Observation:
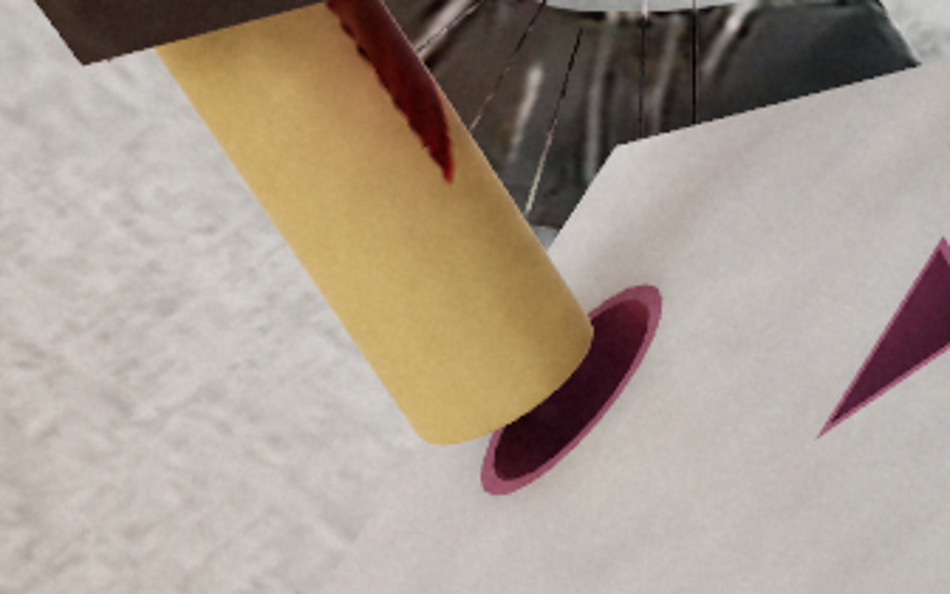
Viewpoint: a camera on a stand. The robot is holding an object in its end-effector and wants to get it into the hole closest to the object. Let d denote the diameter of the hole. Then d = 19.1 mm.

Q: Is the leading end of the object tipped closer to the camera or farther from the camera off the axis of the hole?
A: farther
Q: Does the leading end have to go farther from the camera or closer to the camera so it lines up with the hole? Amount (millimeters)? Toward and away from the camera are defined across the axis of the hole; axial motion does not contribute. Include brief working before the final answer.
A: Leading end at [506, 381], hole at [570, 388]
Gap along the axis ≈ 5.2 mm
Pushed straight in, it lands at [552, 418]
Its miss has a component of 4.5 px closer to the camera
Scale that way ≈ 3.74 px/mm
Offset = 4.5 / 3.74 = 1.2 mm
Answer: 1.2 mm farther
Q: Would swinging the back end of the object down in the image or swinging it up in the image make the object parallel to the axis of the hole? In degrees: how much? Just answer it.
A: 16° down
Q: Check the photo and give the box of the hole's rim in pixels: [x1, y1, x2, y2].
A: [493, 299, 648, 480]
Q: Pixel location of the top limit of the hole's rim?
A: [644, 299]
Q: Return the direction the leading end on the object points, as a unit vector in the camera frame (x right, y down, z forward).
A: [0.51, 0.78, 0.37]
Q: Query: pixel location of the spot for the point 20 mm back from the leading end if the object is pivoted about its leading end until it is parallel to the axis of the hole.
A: [324, 232]
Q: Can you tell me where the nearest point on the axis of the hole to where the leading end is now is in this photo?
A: [524, 351]
